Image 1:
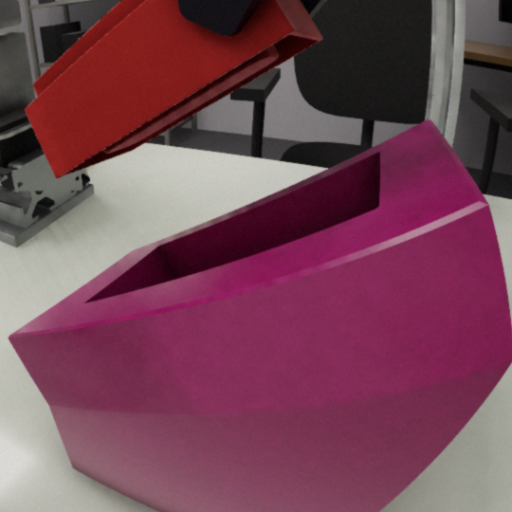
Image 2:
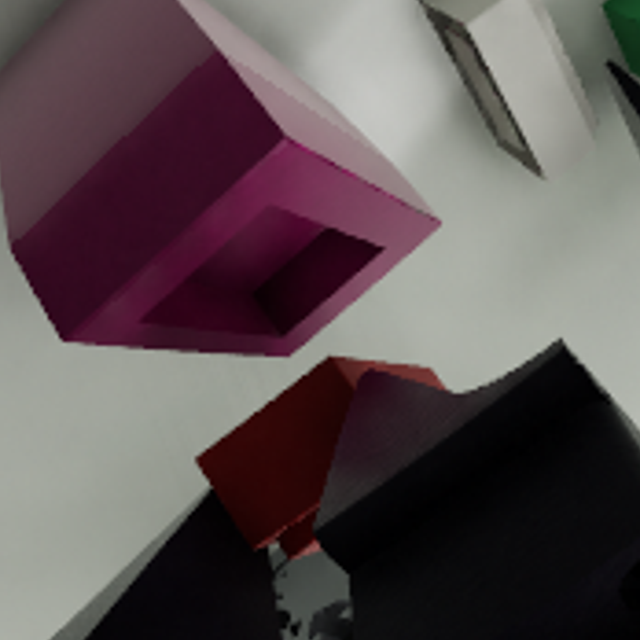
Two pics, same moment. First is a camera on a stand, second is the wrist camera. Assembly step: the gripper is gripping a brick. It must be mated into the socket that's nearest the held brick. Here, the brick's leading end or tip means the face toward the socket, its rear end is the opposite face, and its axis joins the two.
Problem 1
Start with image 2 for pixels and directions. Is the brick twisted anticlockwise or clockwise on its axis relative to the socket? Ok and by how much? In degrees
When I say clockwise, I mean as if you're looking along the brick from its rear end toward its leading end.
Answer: clockwise, 1 degree
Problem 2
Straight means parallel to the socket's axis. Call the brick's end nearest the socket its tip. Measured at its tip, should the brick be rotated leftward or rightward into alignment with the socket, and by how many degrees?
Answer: Leftward, 2°
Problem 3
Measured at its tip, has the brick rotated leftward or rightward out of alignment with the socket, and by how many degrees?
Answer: Rightward, 2°
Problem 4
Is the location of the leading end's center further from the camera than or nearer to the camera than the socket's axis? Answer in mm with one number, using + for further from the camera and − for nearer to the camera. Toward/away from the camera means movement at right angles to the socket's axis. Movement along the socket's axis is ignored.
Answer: +1.5
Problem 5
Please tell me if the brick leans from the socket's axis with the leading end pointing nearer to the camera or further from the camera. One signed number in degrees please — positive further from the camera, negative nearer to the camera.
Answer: +1
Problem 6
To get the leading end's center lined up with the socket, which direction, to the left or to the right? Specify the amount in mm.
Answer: right, 7.1 mm
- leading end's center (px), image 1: [187, 109]
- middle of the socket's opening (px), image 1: [232, 234]
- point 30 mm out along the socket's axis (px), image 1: [164, 106]
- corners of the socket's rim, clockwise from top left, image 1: [83, 303], [158, 245], [380, 151], [379, 207]
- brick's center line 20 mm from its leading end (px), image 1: [145, 33]
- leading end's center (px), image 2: [327, 409]
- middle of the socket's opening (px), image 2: [276, 281]
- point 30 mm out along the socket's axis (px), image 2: [362, 395]
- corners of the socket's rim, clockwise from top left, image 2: [136, 322], [269, 203], [386, 248], [282, 337]
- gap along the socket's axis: 27.8 mm
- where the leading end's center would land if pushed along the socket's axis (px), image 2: [250, 303]
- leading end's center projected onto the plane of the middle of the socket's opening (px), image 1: [246, 220]
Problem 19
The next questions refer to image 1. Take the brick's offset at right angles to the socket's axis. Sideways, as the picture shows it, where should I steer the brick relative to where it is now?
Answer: Further left
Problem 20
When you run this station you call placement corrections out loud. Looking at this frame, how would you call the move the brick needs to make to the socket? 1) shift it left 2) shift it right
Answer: 1
